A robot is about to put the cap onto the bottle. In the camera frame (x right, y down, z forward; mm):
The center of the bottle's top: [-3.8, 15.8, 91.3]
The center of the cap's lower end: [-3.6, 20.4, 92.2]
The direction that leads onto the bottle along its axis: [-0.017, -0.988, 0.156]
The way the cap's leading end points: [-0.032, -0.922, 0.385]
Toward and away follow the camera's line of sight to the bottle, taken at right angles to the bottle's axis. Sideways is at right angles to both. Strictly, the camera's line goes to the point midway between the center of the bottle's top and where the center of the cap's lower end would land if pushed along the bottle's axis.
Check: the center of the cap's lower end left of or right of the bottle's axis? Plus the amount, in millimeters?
0.3 mm right
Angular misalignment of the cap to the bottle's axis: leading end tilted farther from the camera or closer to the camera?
Farther
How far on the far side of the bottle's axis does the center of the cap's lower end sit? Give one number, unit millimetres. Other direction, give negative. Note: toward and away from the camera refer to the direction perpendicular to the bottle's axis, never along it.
+1.6
